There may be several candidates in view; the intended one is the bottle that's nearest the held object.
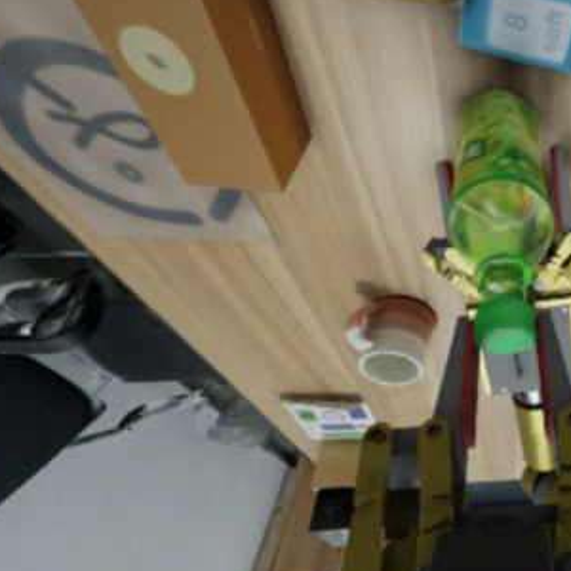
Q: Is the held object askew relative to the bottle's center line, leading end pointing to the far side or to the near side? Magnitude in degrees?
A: near side, 10°
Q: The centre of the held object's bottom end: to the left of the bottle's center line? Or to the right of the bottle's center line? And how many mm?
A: 0.0 mm
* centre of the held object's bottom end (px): (504, 312)
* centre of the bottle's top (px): (503, 296)
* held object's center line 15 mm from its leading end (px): (505, 339)
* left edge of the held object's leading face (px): (475, 313)
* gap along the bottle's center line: 11.2 mm
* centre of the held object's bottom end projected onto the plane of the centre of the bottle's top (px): (503, 295)
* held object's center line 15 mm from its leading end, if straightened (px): (505, 336)
